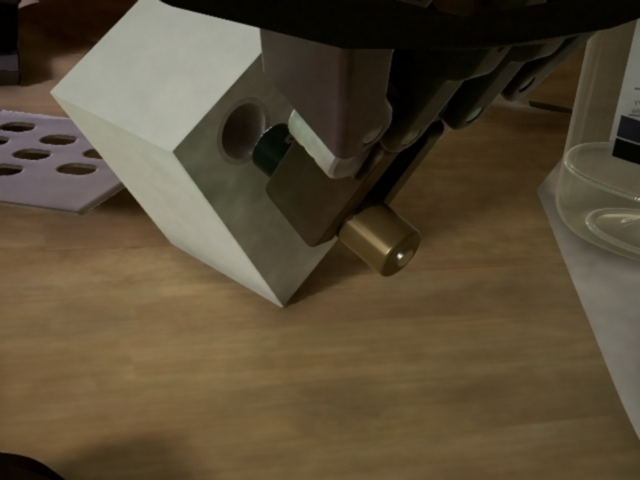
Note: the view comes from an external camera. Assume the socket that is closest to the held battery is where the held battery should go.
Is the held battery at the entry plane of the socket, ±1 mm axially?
No
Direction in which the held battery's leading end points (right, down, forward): [-0.68, -0.60, 0.43]
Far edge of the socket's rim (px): (262, 139)
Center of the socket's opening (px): (244, 131)
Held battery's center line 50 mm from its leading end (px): (405, 257)
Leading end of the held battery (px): (269, 143)
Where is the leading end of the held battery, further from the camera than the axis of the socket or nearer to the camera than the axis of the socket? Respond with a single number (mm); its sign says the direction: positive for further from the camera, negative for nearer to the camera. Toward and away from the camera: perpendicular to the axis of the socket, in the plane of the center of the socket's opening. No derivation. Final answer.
0
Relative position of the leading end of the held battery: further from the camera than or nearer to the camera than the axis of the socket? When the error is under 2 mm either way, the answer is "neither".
neither
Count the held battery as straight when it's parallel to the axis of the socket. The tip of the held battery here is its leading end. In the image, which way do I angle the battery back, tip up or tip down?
Tip down
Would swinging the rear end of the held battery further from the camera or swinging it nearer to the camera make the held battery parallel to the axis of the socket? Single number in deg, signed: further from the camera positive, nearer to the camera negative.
-9
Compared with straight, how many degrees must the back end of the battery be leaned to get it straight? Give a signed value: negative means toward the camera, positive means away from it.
-9°
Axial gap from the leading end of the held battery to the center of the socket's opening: 10 mm
